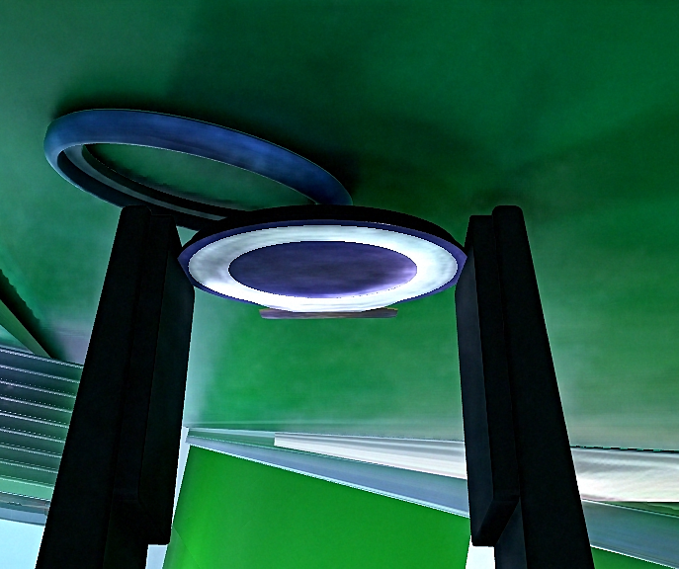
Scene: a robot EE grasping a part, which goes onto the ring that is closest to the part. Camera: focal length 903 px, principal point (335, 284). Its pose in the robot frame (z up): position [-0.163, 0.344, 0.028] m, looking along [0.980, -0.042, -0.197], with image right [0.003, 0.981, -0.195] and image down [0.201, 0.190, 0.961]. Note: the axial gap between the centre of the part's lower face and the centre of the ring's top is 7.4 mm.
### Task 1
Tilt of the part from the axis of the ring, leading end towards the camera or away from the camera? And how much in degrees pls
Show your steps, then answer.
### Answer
If it were straight, the part would be seen about 78° from end-on
It's seen about 72° from end-on
Its tail end leans 78 - 72 = 6° towards the camera, so its leading end points away from the camera
Answer: Away, 6°
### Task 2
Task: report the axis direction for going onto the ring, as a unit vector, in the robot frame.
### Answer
[0.00, 0.00, -1.00]
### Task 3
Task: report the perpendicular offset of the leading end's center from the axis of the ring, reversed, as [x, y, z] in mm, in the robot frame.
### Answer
[0.2, -22.5, 0.0]
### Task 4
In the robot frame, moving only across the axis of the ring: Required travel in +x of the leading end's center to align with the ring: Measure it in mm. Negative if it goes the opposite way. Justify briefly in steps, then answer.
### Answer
Move right ≈ -22.2 mm, along [0.14, 0.99, 0.00]
Move away from the camera ≈ 3.3 mm, along [0.99, -0.14, 0.00]
x: -22.2 × 0.14 + 3.3 × 0.99 = 0.2 mm
Answer: 0.2
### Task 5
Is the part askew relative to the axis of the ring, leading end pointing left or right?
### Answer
Left
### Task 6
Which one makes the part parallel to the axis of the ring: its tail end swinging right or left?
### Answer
Left
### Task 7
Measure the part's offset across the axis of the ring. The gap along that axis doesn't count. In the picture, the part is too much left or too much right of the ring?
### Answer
Too much right
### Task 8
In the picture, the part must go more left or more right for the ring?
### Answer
More left
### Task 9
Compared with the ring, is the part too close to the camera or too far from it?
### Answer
Too close
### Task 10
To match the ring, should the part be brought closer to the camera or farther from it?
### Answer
Farther
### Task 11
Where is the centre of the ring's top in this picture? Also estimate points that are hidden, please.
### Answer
(197, 198)
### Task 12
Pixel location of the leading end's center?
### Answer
(324, 268)
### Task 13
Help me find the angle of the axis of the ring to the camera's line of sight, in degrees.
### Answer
75°
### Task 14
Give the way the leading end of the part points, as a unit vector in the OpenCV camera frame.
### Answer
[0.00, -0.96, 0.29]
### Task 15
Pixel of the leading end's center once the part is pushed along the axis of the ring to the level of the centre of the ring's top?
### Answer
(333, 224)
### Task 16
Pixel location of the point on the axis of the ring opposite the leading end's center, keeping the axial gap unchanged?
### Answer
(186, 242)
